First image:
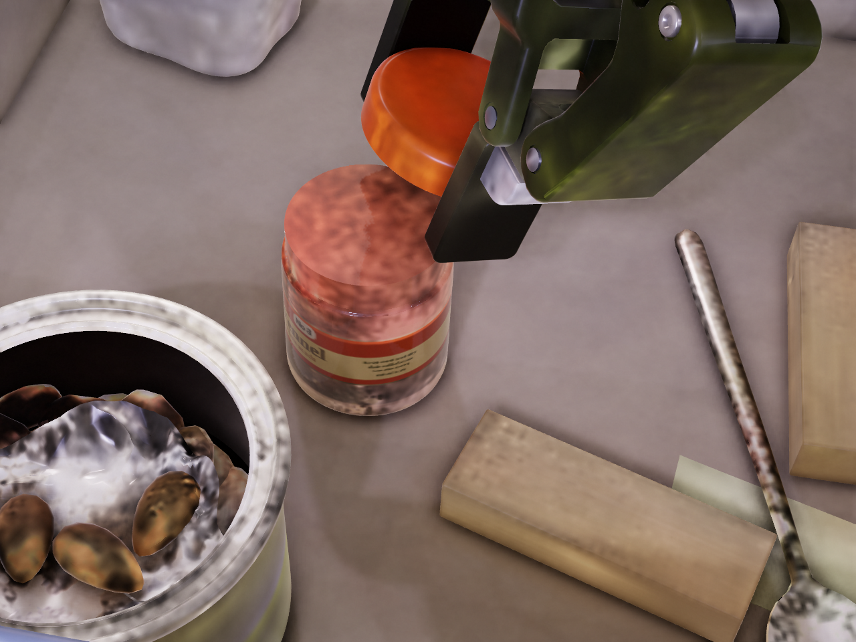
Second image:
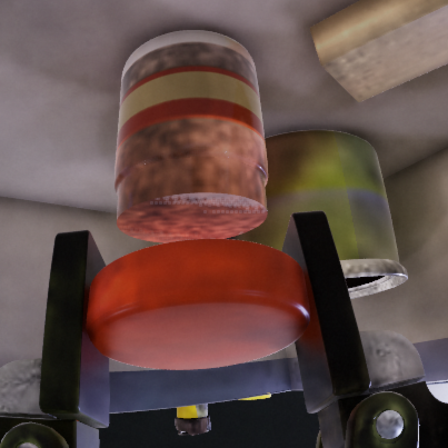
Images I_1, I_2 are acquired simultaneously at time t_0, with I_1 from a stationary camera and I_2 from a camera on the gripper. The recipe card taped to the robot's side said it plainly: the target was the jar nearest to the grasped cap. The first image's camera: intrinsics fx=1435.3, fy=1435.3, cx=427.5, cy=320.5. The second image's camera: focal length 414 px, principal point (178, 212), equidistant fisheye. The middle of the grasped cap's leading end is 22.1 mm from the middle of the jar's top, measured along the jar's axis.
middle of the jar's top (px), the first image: (368, 222)
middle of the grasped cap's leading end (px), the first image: (451, 139)
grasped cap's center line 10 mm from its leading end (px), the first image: (465, 106)
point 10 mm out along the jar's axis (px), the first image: (368, 193)
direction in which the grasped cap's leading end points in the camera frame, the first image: [-0.30, 0.66, 0.69]
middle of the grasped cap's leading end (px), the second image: (197, 295)
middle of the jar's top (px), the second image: (191, 222)
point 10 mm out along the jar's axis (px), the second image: (193, 259)
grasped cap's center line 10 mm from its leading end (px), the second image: (200, 342)
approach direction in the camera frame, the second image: [-0.04, -0.94, 0.34]
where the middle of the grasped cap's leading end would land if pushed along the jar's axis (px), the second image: (191, 193)
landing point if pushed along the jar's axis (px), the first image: (446, 205)

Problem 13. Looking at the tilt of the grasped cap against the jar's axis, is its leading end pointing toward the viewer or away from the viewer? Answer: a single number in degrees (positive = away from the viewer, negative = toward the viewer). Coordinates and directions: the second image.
16

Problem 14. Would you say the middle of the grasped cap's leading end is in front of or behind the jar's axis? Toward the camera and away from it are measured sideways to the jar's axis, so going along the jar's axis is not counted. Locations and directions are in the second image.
in front

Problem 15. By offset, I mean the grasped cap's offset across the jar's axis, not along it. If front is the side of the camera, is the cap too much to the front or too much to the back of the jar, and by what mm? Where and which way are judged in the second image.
Too much to the front, 19.9 mm.

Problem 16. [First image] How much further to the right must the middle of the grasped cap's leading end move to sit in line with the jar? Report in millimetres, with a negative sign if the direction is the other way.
-18.7

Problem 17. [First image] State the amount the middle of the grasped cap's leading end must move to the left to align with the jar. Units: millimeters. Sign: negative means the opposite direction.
18.7
